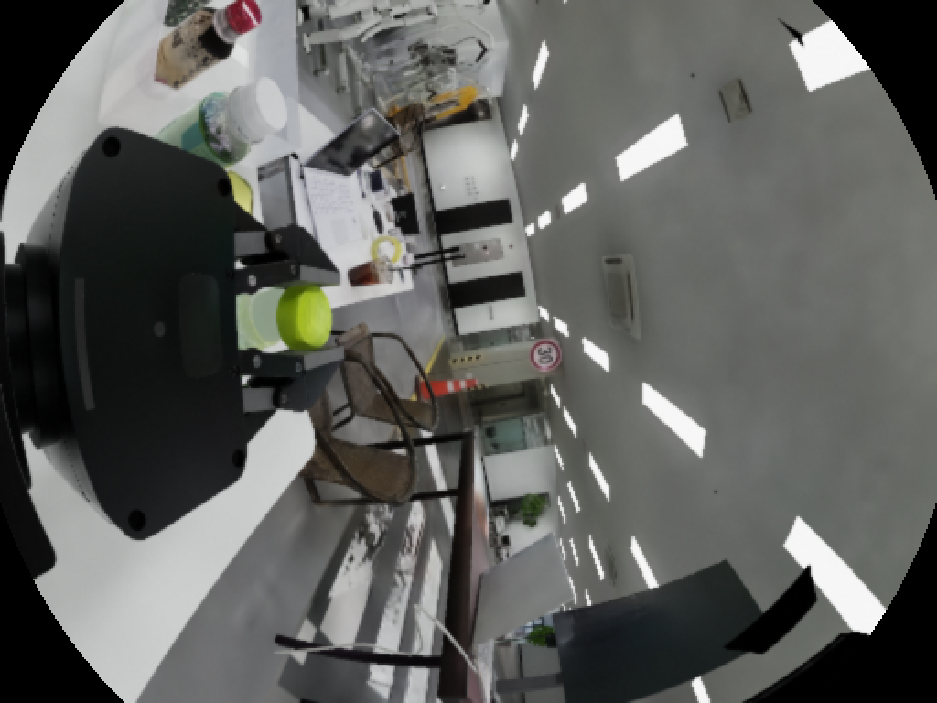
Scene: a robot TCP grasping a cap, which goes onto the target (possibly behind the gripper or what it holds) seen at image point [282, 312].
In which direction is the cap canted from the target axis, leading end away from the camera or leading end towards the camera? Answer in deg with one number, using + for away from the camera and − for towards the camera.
7

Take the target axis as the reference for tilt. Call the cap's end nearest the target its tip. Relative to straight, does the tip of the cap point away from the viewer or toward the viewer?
away

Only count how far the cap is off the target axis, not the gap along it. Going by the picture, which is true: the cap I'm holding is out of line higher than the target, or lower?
lower

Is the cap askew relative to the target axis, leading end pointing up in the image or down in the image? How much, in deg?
up, 7°

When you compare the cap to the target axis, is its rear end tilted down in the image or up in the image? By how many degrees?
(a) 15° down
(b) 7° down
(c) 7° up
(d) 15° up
b

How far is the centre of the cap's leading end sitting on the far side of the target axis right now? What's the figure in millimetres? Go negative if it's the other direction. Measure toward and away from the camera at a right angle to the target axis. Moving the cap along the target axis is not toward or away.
-6

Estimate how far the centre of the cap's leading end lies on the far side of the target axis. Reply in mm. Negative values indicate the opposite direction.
-6
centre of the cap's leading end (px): (297, 318)
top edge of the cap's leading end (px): (293, 285)
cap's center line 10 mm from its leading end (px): (313, 316)
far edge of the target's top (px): (295, 309)
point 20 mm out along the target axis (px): (316, 303)
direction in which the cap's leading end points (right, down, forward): [-0.99, 0.02, 0.16]
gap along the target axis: 11 mm
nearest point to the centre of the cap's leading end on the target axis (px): (300, 307)
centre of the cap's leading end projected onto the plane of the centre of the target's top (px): (279, 323)
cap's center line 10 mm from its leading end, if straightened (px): (314, 314)
